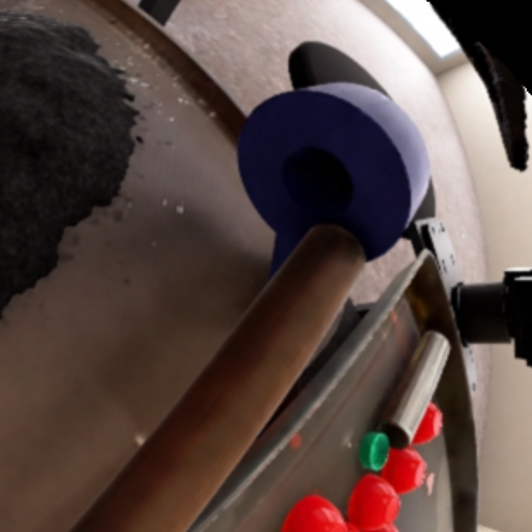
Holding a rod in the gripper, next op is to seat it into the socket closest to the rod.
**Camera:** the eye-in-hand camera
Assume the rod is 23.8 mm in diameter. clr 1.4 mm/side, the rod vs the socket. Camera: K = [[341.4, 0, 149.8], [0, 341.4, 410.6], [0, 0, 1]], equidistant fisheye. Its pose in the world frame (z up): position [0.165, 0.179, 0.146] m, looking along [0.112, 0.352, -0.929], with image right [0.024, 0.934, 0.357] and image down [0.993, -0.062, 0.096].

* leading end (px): [335, 251]
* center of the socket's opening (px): [316, 183]
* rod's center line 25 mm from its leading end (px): [310, 289]
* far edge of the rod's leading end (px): [317, 265]
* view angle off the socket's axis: 32.4°
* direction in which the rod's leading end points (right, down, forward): [0.63, -0.75, 0.21]
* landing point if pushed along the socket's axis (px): [339, 247]
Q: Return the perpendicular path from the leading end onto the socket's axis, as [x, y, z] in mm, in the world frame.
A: [-18.5, -15.9, 6.7]
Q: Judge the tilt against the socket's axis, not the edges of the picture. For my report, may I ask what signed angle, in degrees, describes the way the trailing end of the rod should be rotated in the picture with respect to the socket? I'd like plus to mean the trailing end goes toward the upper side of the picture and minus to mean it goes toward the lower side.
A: +4.7°
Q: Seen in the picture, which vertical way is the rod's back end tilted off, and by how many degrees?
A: Down, 4.7°
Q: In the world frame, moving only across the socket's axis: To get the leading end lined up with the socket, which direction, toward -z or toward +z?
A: +z
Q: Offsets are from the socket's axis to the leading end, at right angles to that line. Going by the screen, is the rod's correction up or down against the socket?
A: The correction is up on the screen.
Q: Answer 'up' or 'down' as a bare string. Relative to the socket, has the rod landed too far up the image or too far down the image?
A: down
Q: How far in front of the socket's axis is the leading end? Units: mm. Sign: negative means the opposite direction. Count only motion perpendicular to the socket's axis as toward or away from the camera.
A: -13.0
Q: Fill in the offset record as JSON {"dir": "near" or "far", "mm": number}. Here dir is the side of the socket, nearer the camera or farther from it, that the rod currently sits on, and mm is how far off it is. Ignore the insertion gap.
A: {"dir": "far", "mm": 13.0}
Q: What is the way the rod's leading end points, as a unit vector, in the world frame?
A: [-0.71, 0.71, -0.04]
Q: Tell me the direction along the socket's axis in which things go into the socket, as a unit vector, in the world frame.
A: [-0.65, 0.76, 0.00]
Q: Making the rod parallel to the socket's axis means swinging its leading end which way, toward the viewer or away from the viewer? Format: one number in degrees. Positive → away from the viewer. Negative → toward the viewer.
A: -1.1
